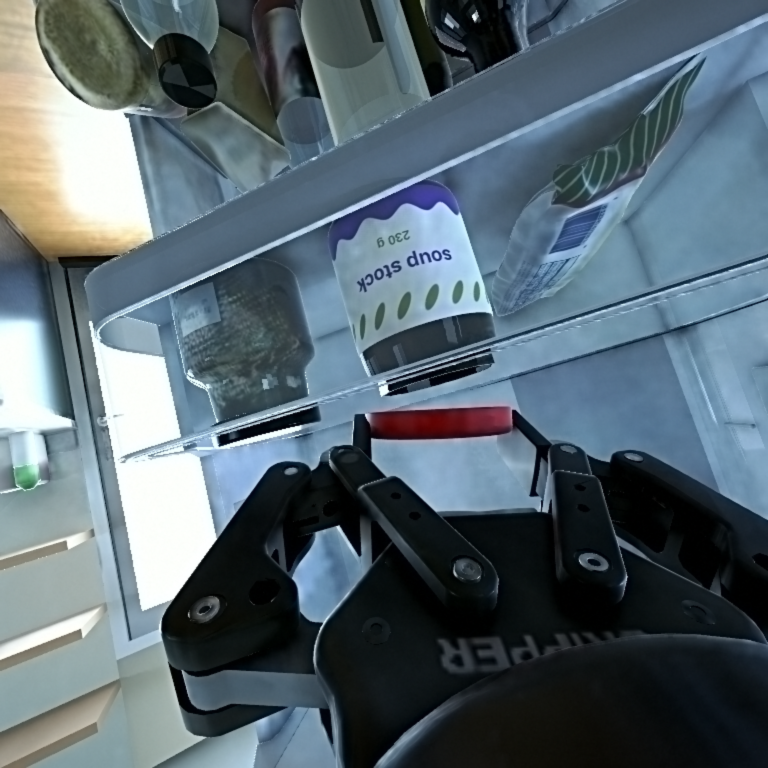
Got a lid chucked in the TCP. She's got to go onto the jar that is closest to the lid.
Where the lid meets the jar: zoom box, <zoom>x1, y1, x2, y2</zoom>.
<zoom>290, 240, 550, 500</zoom>
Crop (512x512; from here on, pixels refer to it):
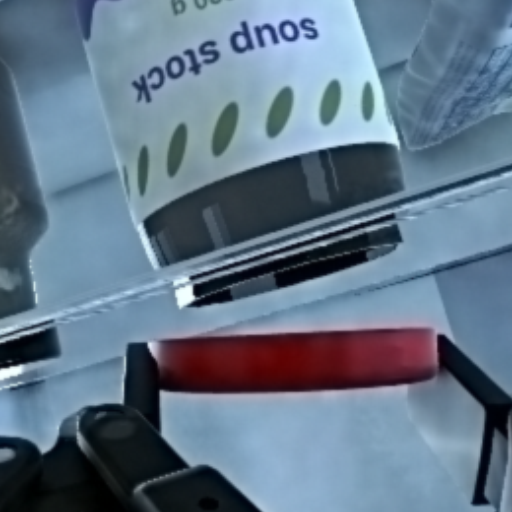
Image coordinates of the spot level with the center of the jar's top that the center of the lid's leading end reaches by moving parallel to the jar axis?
(272, 278)
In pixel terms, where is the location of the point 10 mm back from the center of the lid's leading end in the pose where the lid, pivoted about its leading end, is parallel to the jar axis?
(299, 376)
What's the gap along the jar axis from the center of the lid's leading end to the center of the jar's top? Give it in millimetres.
13.1 mm
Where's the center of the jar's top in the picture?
(290, 278)
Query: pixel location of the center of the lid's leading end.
(287, 333)
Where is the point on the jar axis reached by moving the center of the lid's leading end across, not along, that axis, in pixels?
(304, 329)
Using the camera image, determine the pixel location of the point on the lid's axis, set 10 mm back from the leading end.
(290, 377)
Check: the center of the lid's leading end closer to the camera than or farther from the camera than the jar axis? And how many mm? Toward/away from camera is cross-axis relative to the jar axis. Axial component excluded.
Hard to tell from this view: somewhere between 23.0 mm closer and 4.0 mm farther. I'd look again from closer, or from another side.
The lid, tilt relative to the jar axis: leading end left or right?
Right
